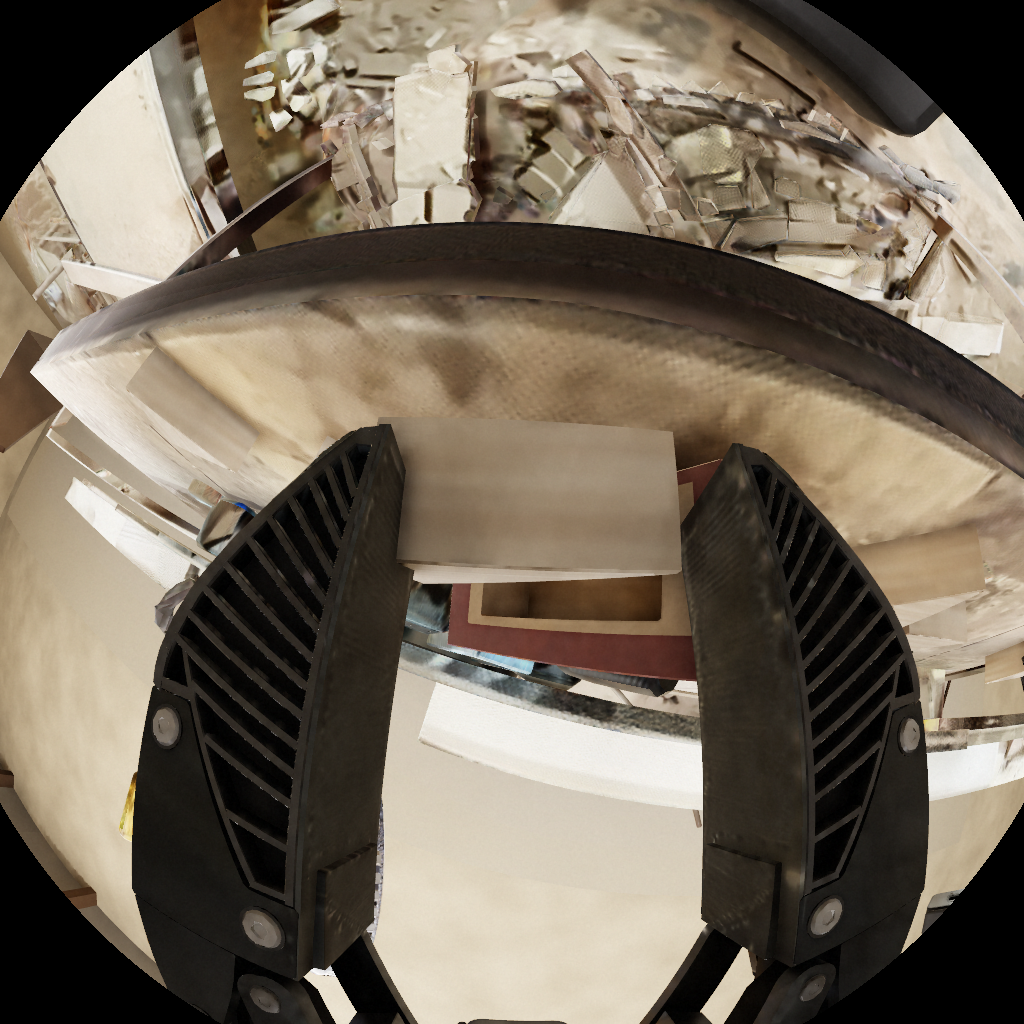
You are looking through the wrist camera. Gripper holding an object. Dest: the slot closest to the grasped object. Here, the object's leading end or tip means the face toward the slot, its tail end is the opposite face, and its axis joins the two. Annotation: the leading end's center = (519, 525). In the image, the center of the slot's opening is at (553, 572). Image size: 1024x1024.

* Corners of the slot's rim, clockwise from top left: (487, 541), (661, 502), (661, 620), (480, 615)
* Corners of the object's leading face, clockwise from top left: (430, 498), (672, 431), (681, 573), (423, 583)
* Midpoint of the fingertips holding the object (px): (524, 467)
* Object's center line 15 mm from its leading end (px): (464, 510)
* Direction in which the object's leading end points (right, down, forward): [0.70, 0.21, 0.69]
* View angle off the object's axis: 45°
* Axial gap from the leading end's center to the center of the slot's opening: 27.9 mm
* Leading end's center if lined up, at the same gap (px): (469, 556)
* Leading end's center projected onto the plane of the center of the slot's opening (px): (605, 547)
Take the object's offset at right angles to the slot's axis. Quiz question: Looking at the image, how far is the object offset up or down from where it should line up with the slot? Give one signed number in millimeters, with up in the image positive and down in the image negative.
+9.4 mm
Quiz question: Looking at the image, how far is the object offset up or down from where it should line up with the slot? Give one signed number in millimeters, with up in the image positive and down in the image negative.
+9.4 mm
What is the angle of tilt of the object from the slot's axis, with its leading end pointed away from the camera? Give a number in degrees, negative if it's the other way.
+9
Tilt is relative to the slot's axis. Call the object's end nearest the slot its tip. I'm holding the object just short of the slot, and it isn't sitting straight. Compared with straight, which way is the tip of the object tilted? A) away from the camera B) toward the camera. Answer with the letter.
A
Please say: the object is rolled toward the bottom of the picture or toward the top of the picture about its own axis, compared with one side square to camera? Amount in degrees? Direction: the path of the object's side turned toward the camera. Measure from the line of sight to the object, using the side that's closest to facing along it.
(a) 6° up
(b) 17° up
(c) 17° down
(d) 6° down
b
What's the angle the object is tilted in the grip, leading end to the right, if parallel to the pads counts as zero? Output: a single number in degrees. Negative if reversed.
+44
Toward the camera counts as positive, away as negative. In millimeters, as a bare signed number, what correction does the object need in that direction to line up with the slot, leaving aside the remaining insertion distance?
-18.1
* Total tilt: 9°
